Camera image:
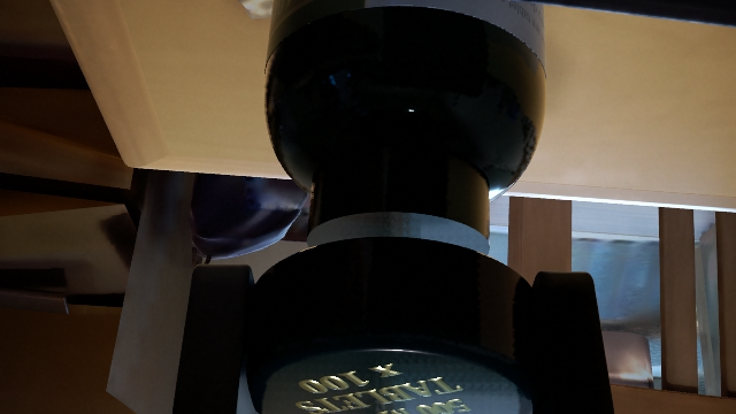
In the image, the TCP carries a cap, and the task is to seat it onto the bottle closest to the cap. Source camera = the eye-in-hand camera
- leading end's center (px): [394, 309]
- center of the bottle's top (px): [398, 247]
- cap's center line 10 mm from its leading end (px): [392, 376]
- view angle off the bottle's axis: 69°
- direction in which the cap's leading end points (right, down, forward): [0.05, -0.83, 0.55]
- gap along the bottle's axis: 15.6 mm
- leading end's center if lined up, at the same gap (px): [394, 339]
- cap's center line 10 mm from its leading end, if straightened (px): [391, 380]
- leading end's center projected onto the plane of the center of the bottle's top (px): [398, 206]
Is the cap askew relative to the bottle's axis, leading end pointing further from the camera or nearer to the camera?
further
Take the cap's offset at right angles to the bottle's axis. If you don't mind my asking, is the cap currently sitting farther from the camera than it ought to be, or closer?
closer
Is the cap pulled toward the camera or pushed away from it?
pulled
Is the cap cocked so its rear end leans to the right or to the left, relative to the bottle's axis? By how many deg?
0°
